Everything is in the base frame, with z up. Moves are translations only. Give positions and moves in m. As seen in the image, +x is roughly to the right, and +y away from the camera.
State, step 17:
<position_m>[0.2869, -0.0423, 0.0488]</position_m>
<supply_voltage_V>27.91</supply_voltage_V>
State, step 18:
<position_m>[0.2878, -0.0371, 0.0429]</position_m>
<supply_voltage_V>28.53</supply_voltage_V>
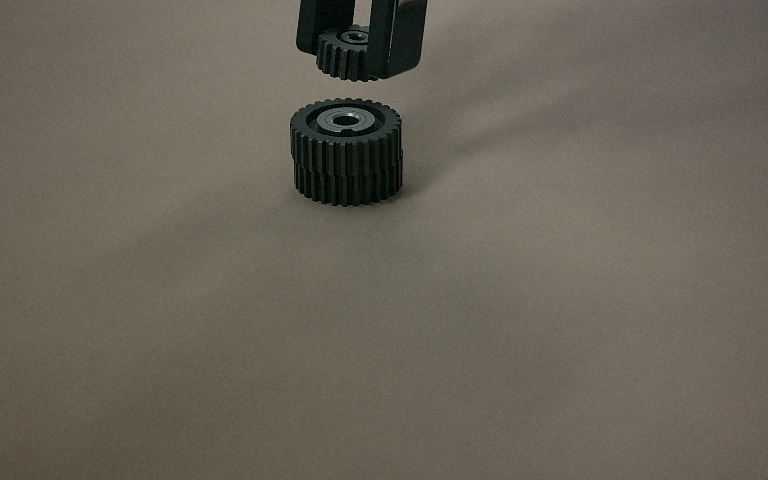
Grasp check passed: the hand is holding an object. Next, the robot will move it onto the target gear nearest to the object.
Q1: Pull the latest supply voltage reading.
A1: 28.53 V
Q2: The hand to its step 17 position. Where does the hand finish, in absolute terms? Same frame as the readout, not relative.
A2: [0.2869, -0.0423, 0.0488]
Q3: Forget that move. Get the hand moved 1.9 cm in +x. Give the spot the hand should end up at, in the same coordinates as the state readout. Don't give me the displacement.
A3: [0.3068, -0.0371, 0.0429]
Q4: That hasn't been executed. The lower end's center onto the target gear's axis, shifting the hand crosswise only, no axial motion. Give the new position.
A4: [0.2873, -0.0516, 0.0429]
